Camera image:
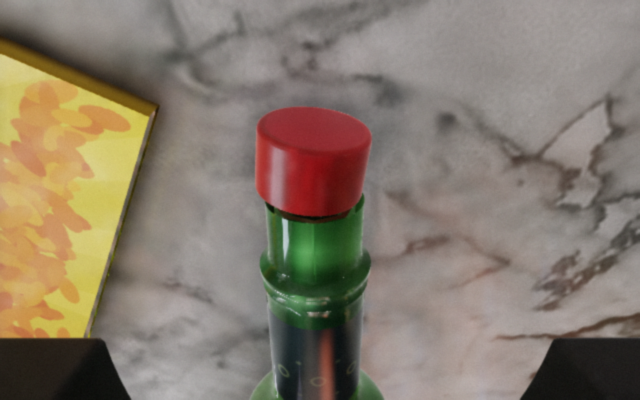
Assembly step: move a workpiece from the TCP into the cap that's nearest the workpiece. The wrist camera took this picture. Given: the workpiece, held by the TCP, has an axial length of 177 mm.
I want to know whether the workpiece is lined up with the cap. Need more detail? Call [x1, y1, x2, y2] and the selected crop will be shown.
[130, 60, 470, 400]
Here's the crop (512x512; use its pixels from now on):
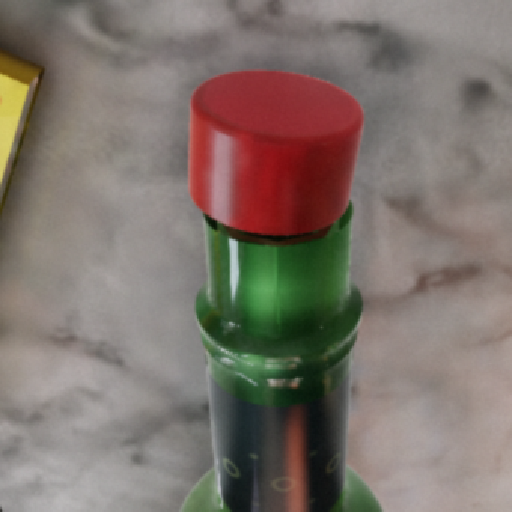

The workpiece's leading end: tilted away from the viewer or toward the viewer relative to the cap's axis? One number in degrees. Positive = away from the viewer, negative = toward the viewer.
4

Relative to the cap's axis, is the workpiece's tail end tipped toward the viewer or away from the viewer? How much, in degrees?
4 degrees toward

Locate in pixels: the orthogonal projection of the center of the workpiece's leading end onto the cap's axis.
[267, 206]

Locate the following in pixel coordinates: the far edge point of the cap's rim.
[274, 152]

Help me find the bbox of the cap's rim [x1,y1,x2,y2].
[191, 152, 346, 233]

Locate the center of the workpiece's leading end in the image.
[278, 206]

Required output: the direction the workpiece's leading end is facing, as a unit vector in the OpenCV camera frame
[0.00, -0.88, -0.48]

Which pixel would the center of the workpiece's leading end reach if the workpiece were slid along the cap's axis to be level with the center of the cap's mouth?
[280, 188]

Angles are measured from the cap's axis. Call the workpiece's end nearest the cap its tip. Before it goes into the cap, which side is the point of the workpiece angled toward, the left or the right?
It's angled toward the left.

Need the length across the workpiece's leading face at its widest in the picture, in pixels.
150

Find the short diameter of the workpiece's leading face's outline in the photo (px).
72

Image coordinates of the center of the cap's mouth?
[269, 188]

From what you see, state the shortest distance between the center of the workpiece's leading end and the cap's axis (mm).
2
